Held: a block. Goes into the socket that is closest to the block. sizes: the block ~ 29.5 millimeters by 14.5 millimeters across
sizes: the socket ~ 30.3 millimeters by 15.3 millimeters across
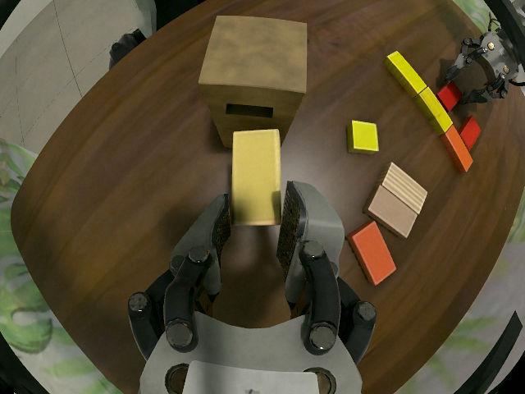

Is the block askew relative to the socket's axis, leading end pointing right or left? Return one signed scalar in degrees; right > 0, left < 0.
-5

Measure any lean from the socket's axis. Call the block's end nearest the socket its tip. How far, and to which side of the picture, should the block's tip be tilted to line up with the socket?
5° to the right

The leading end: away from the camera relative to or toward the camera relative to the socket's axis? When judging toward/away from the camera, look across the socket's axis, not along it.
Away

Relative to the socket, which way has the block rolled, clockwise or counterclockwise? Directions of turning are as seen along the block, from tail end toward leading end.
Counterclockwise

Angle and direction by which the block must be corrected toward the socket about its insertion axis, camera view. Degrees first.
10° clockwise

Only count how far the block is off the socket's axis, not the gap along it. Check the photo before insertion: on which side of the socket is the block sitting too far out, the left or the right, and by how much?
The right, 7.1 mm

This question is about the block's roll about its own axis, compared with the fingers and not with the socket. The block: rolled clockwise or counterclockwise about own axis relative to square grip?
Counterclockwise

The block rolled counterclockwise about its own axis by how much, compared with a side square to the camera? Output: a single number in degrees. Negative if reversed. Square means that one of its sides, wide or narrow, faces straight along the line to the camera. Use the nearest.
9

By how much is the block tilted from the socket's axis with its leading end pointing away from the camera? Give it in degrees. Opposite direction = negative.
4

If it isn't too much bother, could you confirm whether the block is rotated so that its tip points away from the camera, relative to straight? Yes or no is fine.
Yes
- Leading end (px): [257, 134]
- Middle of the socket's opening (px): [248, 110]
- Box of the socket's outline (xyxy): [222, 103, 274, 118]
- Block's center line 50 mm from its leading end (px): [257, 209]
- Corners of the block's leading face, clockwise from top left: [232, 131], [278, 128], [280, 137], [237, 139]
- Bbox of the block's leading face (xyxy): [232, 128, 280, 139]
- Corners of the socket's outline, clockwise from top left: [222, 103], [274, 107], [272, 118], [225, 113]
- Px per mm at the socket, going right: 1.6
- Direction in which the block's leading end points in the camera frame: [-0.01, -0.99, 0.13]
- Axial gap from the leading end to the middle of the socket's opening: 8.8 mm
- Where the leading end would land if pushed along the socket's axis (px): [258, 122]
